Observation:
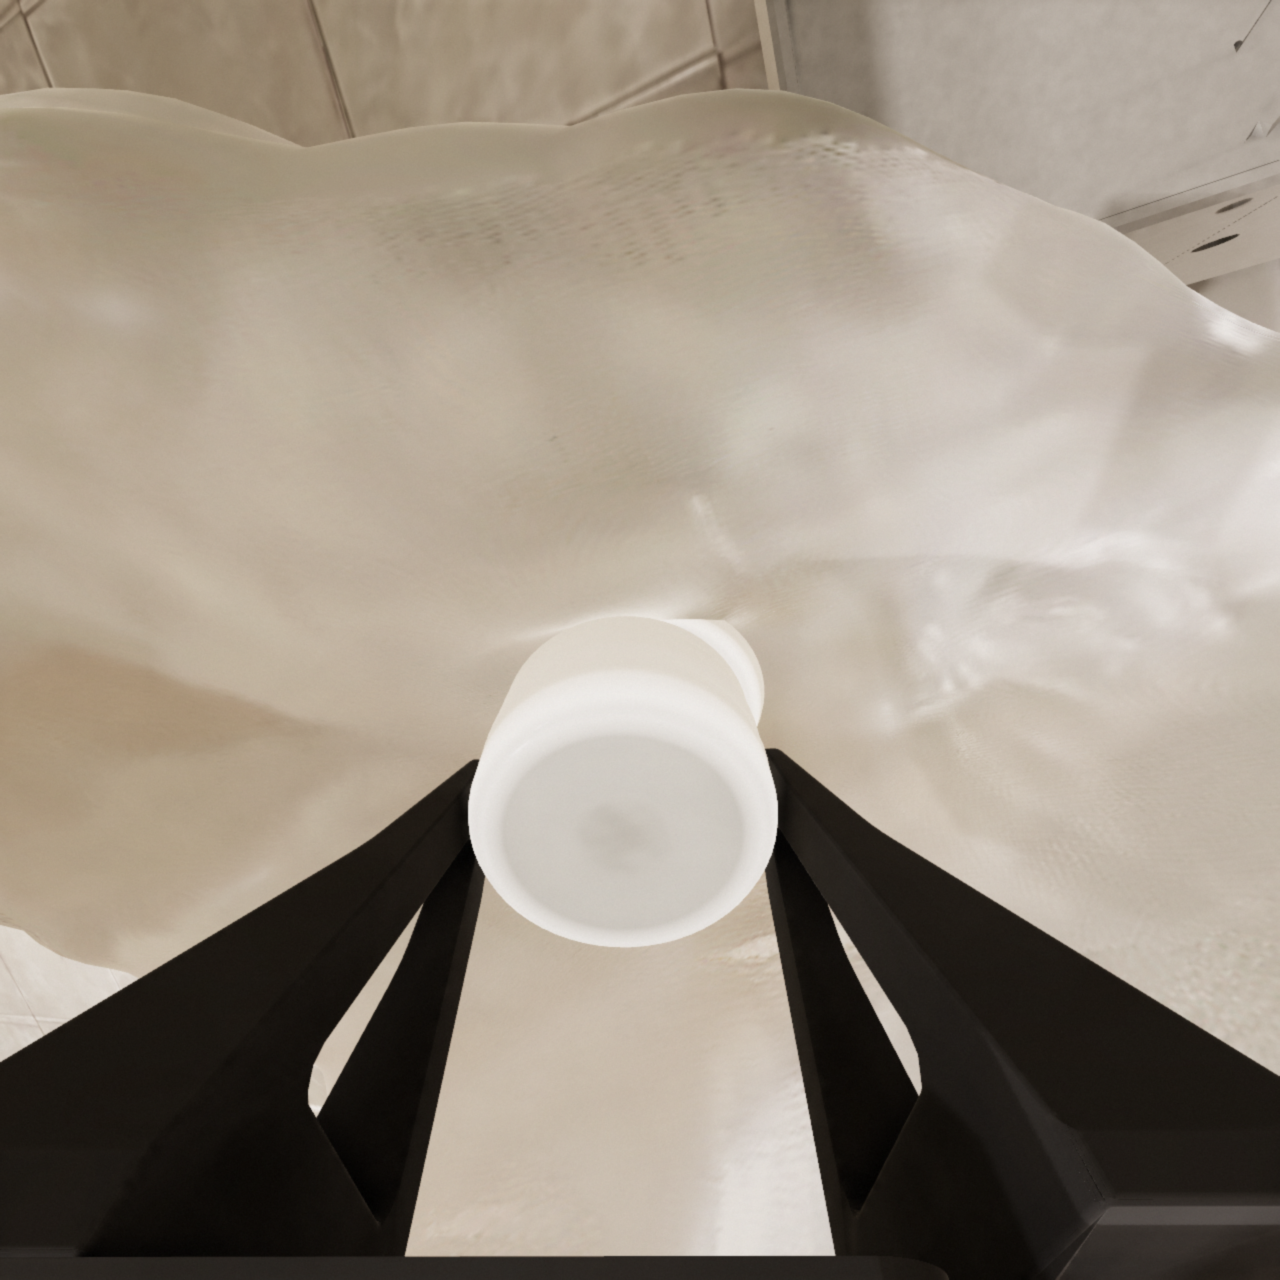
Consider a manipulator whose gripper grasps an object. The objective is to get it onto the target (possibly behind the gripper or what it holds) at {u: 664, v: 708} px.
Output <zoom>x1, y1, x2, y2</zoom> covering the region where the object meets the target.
<zoom>310, 430, 840, 960</zoom>
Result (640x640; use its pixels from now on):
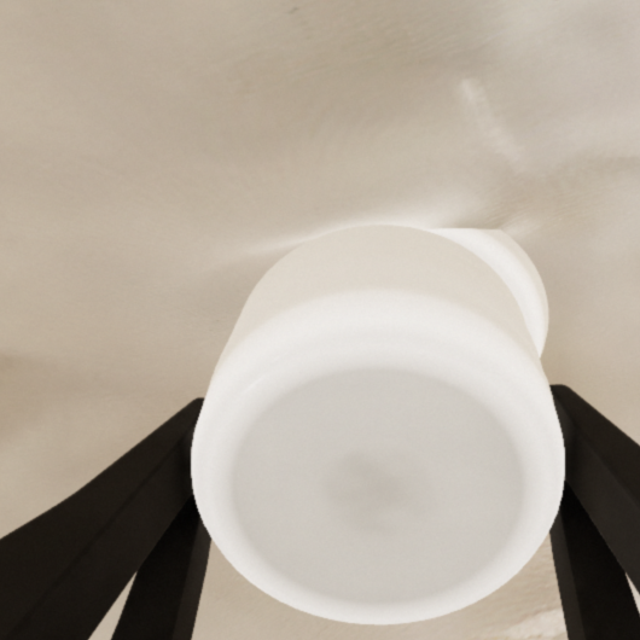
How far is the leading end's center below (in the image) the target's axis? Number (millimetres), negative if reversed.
-10.6
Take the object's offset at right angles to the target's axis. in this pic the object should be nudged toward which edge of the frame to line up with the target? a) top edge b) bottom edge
b
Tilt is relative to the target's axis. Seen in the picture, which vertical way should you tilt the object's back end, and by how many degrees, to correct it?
Up, 5.6°
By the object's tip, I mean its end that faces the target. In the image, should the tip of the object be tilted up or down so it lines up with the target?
down
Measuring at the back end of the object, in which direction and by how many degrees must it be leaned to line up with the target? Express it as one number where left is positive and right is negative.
+16.5°
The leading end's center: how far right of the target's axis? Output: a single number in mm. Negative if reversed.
1.2
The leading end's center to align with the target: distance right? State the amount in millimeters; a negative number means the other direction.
-1.2
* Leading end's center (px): [382, 364]
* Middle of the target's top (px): [427, 336]
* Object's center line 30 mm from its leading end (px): [378, 473]
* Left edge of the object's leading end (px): [234, 368]
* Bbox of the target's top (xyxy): [331, 235, 534, 429]
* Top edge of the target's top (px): [429, 234]
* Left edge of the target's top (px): [329, 325]
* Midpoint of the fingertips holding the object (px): [380, 421]
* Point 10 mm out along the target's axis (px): [417, 352]
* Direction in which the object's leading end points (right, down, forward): [0.00, -0.37, 0.93]
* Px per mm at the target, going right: 4.1
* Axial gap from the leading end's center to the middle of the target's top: 39.7 mm
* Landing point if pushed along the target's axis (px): [433, 294]
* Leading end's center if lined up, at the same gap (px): [376, 415]
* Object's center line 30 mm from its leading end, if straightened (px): [318, 450]
